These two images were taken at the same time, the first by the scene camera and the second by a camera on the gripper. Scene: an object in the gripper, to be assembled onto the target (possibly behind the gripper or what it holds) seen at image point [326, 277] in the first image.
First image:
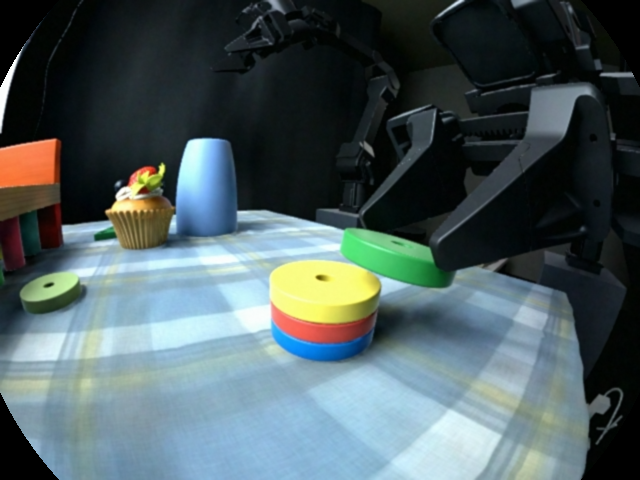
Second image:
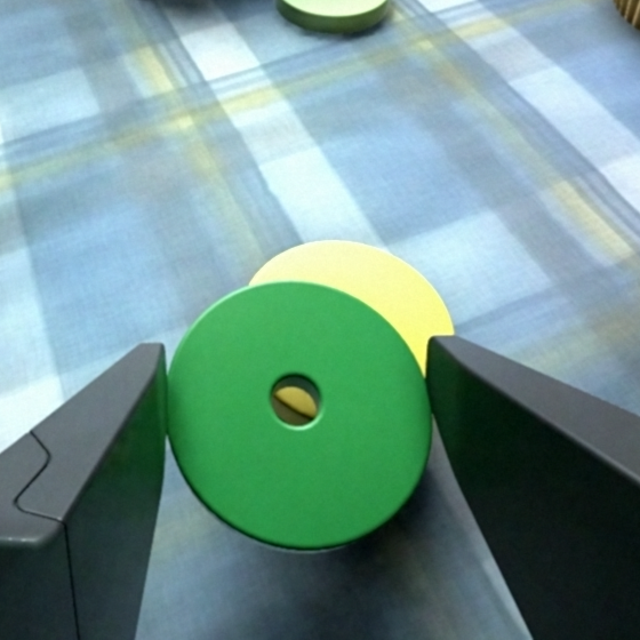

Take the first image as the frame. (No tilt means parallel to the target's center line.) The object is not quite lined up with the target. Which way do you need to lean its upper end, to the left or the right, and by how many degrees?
To the left, 9.1°

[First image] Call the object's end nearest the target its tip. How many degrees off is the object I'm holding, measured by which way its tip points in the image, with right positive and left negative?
-9.1°

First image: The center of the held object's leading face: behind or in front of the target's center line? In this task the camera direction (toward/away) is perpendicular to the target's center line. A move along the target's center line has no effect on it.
In front

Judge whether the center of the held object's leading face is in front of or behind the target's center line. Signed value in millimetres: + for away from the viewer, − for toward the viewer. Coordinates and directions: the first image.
-2.1

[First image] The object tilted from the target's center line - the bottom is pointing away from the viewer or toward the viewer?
Toward

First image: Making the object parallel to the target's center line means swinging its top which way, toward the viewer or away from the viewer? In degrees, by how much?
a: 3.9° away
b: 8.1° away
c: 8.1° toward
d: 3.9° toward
d

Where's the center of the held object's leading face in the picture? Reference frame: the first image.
(396, 265)

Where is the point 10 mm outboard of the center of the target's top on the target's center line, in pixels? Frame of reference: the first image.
(328, 252)

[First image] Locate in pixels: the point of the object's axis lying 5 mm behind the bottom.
(400, 251)

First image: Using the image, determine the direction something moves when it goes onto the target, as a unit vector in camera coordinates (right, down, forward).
[-0.07, 0.97, 0.22]

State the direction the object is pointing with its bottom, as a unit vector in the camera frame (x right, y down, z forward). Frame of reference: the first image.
[-0.23, 0.95, 0.18]

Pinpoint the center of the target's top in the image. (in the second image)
(345, 324)

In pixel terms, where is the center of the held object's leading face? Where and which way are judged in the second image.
(292, 411)

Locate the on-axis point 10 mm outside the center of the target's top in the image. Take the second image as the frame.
(352, 298)

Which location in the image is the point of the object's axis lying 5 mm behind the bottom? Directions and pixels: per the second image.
(294, 404)

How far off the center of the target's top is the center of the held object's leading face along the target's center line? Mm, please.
8.8 mm

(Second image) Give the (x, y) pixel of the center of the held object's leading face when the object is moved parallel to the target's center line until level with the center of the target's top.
(288, 431)

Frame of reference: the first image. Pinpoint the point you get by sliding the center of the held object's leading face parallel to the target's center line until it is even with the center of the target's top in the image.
(392, 287)

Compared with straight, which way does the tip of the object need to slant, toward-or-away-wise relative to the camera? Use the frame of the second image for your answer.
Toward the camera

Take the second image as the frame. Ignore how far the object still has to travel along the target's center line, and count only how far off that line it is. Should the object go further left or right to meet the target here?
right

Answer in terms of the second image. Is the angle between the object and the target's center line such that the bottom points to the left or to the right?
Left
